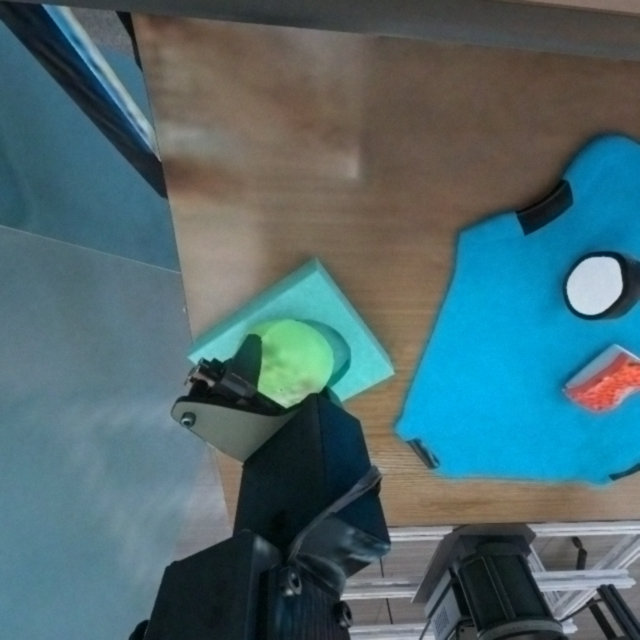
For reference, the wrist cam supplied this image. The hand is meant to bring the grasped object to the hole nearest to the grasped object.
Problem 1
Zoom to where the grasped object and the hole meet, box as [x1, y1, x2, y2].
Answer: [180, 240, 400, 460]
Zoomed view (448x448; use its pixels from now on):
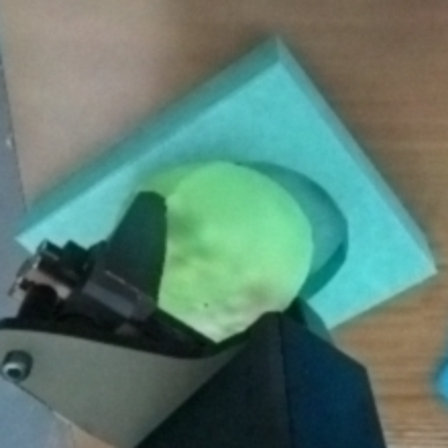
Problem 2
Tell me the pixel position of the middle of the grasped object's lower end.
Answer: [211, 245]
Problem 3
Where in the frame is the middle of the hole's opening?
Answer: [249, 248]
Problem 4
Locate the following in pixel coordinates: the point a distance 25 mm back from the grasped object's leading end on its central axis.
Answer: [205, 298]
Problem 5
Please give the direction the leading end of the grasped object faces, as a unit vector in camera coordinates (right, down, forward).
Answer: [-0.02, -0.51, 0.86]
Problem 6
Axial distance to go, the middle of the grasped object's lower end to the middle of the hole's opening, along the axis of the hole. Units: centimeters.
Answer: 0.72 cm
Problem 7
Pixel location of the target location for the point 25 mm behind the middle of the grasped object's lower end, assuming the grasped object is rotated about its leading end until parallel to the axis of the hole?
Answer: [207, 299]
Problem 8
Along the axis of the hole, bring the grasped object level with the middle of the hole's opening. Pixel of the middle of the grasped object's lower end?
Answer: [212, 231]
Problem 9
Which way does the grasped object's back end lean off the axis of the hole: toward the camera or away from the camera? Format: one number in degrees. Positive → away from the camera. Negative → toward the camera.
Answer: 0
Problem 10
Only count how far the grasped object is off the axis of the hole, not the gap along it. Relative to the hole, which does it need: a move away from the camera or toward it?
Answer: away
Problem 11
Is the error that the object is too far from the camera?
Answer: No
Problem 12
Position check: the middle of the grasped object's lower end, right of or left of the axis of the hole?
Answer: Left
